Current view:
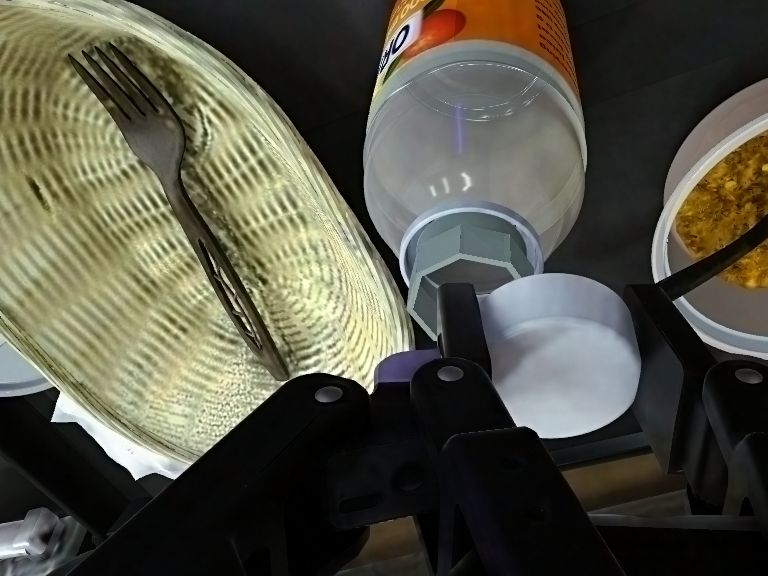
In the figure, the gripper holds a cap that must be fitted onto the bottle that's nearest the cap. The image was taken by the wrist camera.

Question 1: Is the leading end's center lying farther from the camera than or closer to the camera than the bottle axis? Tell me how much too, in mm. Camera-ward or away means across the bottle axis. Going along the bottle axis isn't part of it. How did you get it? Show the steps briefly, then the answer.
Leading end at [548, 335], bottle at [470, 304]
Gap along the axis ≈ 12.4 mm
Pushed straight on, it lands at [544, 296]
Its miss has a component of 4.5 px closer to the camera
Scale that way ≈ 3.4 px/mm
Offset = 4.5 / 3.4 = 1.3 mm
Answer: closer, 1.3 mm

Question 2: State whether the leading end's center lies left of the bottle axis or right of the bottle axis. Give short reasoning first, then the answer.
Leading end at [548, 335], bottle at [470, 304]
Gap along the axis ≈ 12.4 mm
Pushed straight on, it lands at [544, 296]
Its miss has a component of 73.8 px right
Scale that way ≈ 4.6 px/mm
Offset = 73.8 / 4.6 = 16.0 mm
Answer: right

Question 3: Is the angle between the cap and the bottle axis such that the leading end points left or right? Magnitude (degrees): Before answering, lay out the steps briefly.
Leading end at [548, 335]
10 mm back along its center line: [552, 371]
If it were straight, that would be at [551, 371]
The difference has a component of 0.5 px right
At about 5.17 px/mm, that's 0.5 / 5.17 = 0.1 mm
Its back end leans asin(0.1 / 10) = 1° that way, so its leading end points left
Answer: left, 1°

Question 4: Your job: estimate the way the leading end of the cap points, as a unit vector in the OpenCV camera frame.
[0.07, -0.65, 0.76]

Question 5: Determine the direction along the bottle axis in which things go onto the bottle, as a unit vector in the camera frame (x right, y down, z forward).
[0.08, -0.65, 0.75]
